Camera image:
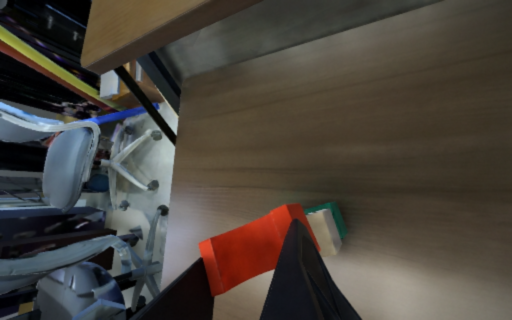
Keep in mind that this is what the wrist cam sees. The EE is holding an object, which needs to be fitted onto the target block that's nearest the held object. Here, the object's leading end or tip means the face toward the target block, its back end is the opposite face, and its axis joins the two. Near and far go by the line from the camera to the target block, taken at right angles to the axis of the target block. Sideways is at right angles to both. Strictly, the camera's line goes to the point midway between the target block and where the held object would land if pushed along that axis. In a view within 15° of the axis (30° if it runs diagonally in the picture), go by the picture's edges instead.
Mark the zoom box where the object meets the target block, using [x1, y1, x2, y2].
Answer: [190, 120, 390, 320]
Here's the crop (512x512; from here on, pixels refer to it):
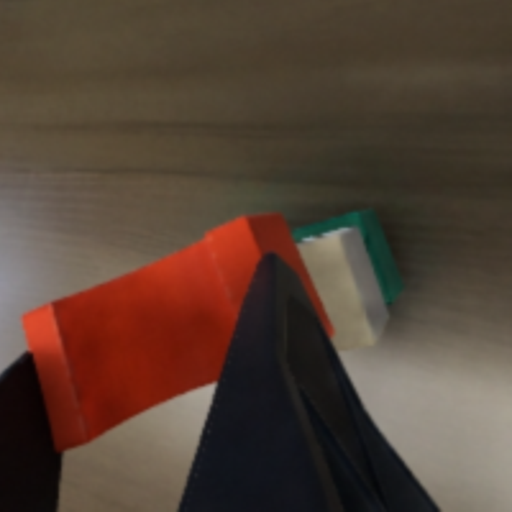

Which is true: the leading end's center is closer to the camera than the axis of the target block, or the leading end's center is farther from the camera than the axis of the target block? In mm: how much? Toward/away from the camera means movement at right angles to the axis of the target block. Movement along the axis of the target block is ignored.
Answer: farther, 2 mm

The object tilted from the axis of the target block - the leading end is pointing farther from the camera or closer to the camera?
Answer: farther

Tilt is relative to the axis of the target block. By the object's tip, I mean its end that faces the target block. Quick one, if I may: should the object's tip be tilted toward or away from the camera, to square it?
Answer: Toward

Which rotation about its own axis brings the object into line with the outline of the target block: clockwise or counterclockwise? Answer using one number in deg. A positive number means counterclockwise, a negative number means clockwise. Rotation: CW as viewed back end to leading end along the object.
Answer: -7

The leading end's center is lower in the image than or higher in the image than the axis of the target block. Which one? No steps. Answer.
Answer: higher

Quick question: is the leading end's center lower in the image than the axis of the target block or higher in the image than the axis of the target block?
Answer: higher
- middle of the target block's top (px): [252, 309]
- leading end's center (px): [199, 311]
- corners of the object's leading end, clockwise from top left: [89, 293], [281, 209], [336, 334], [122, 406]
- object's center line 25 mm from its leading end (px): [152, 332]
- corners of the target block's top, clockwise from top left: [153, 279], [339, 231], [378, 347], [176, 379]
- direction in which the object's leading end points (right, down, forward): [0.44, 0.17, 0.88]
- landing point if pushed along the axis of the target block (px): [239, 294]
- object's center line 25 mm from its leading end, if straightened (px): [145, 335]
